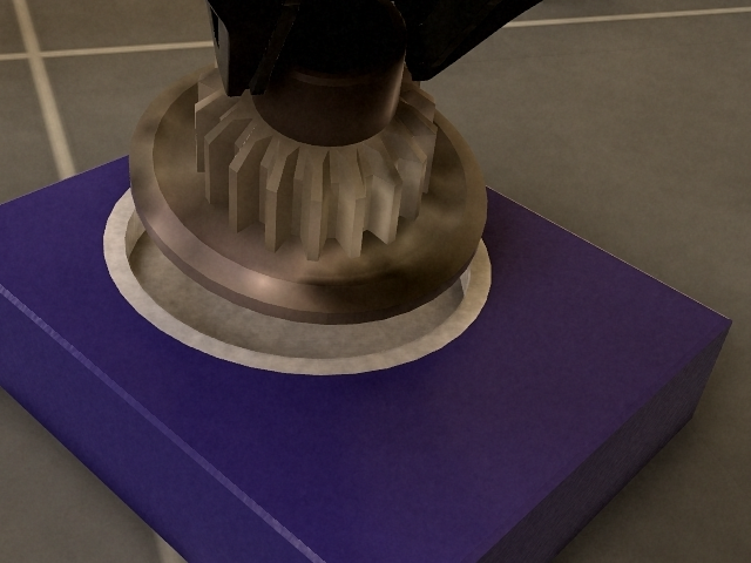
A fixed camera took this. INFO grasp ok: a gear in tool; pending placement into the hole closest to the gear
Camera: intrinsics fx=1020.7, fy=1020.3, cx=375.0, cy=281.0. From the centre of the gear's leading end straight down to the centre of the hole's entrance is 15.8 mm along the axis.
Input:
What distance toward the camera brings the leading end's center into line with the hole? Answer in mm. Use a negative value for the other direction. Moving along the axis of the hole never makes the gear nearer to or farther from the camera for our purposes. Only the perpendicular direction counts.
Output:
-0.4
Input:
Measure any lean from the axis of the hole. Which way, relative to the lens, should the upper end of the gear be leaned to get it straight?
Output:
Away from the lens
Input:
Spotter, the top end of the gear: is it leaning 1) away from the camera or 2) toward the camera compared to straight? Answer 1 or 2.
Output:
2
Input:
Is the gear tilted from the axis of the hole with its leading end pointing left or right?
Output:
left
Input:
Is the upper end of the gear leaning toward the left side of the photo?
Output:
No
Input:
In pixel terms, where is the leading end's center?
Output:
(309, 188)
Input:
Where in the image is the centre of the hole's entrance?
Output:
(300, 242)
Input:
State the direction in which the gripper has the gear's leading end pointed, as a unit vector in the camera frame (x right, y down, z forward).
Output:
[-0.16, 0.63, 0.76]
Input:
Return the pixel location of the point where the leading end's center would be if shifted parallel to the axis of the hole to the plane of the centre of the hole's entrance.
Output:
(304, 243)
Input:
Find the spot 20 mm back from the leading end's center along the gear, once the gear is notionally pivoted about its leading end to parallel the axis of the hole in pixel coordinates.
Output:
(315, 110)
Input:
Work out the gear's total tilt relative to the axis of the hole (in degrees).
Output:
13°
